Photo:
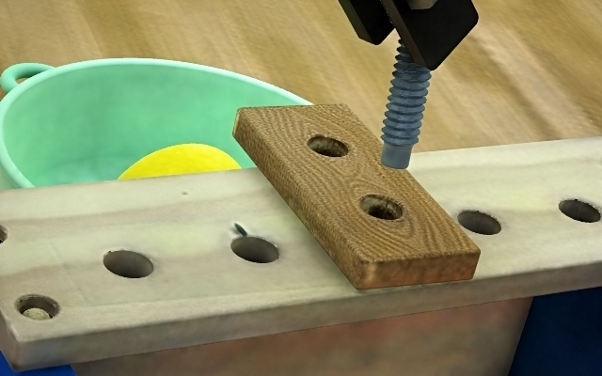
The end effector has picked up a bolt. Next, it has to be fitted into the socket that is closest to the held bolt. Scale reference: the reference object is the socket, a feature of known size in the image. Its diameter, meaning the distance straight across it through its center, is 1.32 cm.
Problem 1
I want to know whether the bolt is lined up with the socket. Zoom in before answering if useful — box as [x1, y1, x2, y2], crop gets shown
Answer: [250, 0, 530, 280]
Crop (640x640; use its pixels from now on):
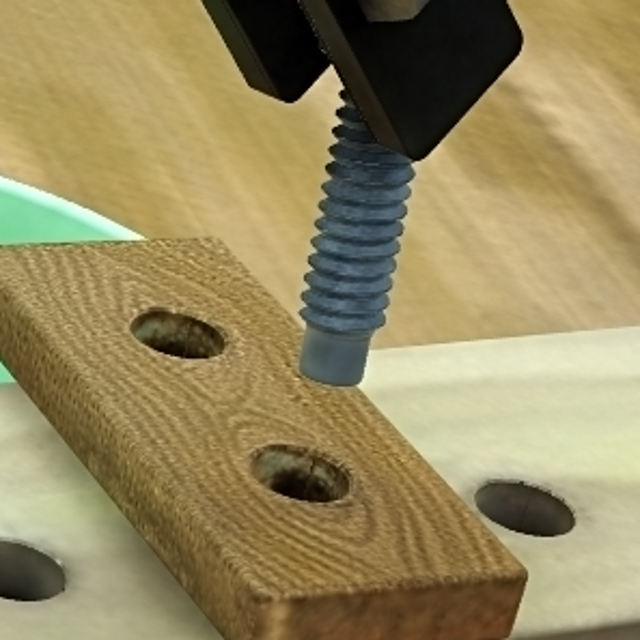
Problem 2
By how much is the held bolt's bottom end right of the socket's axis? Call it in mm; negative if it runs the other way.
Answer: 0.4
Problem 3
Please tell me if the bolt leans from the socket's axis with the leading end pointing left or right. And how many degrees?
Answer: Right, 4 degrees
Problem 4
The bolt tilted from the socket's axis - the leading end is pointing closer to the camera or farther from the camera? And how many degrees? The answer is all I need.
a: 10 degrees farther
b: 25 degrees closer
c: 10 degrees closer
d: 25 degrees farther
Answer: c
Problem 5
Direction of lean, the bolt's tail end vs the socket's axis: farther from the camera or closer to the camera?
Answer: Farther
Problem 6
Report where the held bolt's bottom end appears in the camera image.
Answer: (329, 376)
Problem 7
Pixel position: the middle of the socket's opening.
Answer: (300, 473)
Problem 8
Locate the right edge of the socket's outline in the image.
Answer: (350, 486)
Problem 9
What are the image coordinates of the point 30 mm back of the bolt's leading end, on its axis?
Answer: (373, 152)
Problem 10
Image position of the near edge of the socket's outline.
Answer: (294, 497)
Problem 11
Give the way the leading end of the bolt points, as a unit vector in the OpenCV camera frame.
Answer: [-0.17, 0.93, 0.33]
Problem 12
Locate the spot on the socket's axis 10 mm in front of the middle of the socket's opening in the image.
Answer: (318, 407)
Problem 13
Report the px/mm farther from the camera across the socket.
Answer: 3.7
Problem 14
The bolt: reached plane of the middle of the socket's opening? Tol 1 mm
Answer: No
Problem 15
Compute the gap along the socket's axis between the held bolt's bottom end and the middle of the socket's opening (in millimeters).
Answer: 15.5 mm
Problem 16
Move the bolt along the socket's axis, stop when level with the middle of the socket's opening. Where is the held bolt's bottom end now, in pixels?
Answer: (301, 479)
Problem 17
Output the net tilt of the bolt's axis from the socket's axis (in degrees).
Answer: 10 degrees
